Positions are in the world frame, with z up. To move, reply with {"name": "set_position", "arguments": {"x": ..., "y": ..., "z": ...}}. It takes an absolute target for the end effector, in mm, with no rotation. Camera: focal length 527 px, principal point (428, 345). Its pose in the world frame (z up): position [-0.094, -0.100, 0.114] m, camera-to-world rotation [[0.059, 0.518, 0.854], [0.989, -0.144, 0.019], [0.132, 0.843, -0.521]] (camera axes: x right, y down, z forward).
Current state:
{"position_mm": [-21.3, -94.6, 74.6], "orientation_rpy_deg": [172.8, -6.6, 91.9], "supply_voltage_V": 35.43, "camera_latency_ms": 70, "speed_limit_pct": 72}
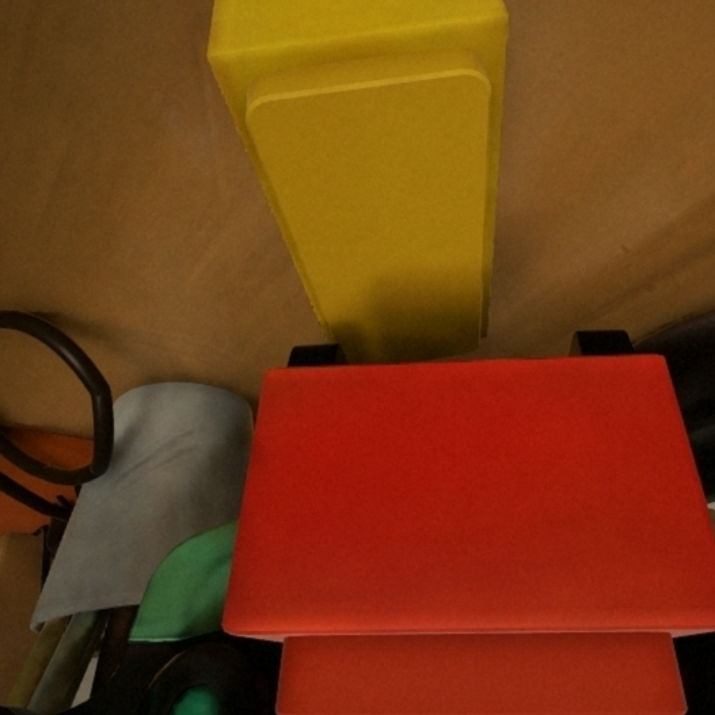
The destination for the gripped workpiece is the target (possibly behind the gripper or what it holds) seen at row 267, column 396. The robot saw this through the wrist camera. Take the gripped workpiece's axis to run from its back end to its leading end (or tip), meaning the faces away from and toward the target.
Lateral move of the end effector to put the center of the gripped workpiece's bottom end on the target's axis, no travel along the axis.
{"name": "set_position", "arguments": {"x": -28.3, "y": -99.4, "z": 74.6}}

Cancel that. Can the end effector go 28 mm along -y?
{"name": "set_position", "arguments": {"x": -21.3, "y": -122.6, "z": 74.6}}
